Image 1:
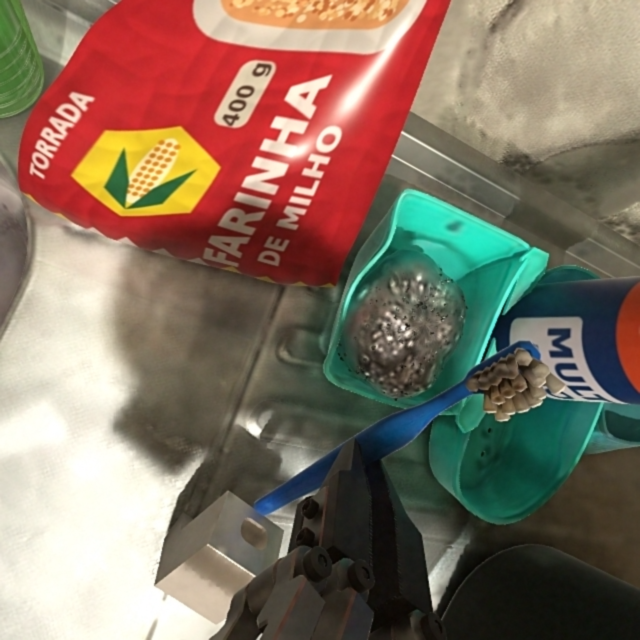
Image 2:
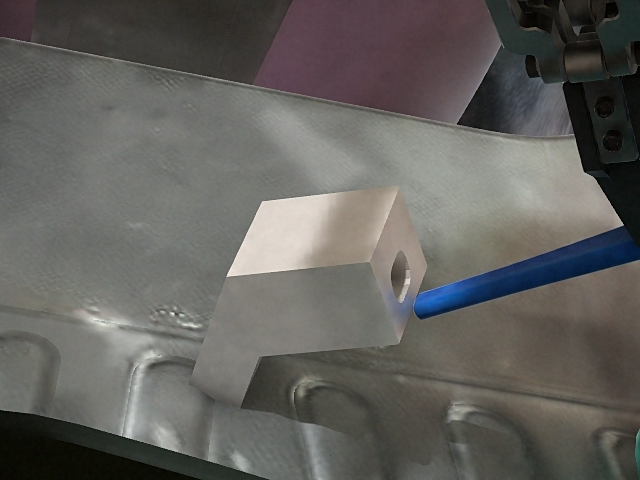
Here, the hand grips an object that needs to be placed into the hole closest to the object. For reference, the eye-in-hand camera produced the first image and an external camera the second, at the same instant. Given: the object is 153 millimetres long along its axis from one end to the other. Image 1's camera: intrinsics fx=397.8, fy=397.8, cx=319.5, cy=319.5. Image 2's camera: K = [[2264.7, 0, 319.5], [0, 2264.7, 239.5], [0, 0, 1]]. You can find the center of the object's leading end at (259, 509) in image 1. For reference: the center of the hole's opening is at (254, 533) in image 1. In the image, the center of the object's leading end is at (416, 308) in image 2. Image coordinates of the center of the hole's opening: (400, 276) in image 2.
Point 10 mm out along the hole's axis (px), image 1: (267, 523)
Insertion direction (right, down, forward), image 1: [-0.67, 0.65, 0.36]
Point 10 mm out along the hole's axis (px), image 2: (433, 272)
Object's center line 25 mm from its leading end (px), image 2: (493, 284)
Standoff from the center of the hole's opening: 0.6 mm
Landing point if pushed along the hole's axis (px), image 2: (414, 308)
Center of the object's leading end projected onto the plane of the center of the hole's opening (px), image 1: (258, 509)
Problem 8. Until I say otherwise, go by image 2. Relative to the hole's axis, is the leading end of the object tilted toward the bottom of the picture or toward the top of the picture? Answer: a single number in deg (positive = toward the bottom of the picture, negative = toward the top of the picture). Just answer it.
11
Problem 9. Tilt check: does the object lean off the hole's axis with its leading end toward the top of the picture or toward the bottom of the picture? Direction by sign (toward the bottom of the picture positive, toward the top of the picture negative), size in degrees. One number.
11
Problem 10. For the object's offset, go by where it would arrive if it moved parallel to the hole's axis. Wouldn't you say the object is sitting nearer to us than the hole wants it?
No
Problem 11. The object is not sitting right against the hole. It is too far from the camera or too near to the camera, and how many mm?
Too far from the camera, by 8.5 mm.
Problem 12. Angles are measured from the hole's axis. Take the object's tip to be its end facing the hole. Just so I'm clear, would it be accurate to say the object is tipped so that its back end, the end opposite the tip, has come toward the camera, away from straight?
Yes
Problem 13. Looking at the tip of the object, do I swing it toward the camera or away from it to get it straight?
Toward
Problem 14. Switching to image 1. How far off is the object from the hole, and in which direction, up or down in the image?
7.6 mm up
